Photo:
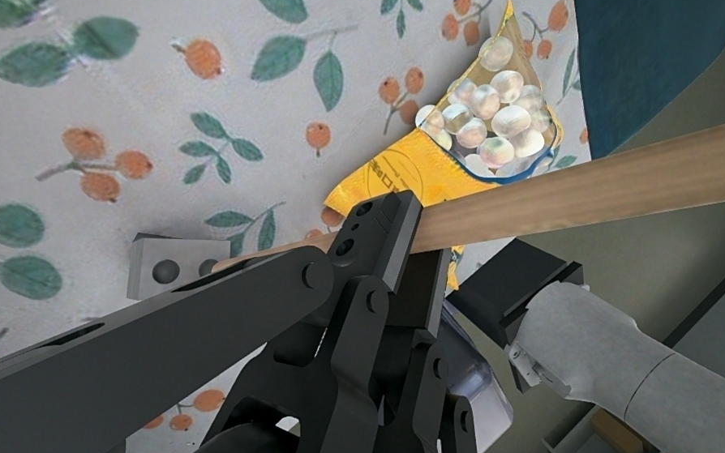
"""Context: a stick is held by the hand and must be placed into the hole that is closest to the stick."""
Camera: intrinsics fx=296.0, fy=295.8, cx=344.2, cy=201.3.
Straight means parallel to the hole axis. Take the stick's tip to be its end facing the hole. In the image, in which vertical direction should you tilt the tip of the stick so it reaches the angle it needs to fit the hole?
Up
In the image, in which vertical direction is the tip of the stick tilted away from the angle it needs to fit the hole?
Down
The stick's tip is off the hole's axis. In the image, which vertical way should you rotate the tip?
Up
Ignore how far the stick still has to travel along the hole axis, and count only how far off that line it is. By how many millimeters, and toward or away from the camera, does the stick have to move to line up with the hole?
2.0 mm toward the camera.
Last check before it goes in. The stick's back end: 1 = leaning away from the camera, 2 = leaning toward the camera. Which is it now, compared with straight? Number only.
1
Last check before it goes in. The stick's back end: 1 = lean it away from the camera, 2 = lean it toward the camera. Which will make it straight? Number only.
2
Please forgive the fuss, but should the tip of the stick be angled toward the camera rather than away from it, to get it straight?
No
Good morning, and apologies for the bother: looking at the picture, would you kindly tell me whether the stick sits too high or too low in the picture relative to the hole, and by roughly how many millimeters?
Too low, by 2.1 mm
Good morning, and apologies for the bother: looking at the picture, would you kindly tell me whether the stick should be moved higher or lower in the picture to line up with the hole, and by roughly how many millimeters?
Higher, by 2.1 mm
